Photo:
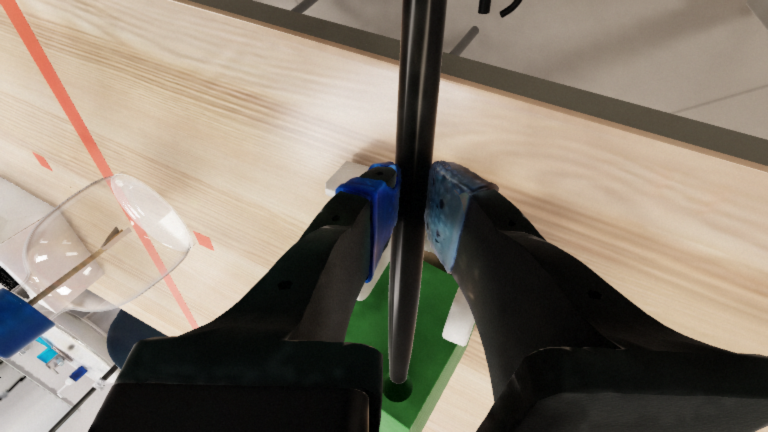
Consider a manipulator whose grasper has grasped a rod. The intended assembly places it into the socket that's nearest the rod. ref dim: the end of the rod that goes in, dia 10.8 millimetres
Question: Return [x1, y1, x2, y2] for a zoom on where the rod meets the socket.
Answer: [340, 310, 450, 420]
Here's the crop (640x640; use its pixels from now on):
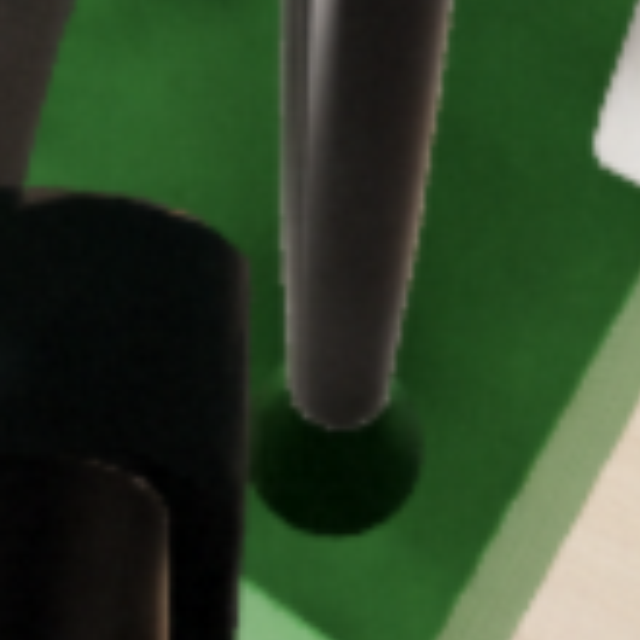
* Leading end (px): [337, 402]
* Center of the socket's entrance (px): [332, 441]
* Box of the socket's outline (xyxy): [241, 351, 423, 537]
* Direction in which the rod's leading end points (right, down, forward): [-0.03, 0.90, 0.43]
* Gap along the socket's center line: 7.6 mm
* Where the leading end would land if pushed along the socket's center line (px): [332, 446]

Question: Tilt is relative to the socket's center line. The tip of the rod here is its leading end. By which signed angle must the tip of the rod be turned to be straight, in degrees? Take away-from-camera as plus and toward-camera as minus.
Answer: +18°

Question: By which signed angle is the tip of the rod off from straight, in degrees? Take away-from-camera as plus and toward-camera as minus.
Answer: -18°
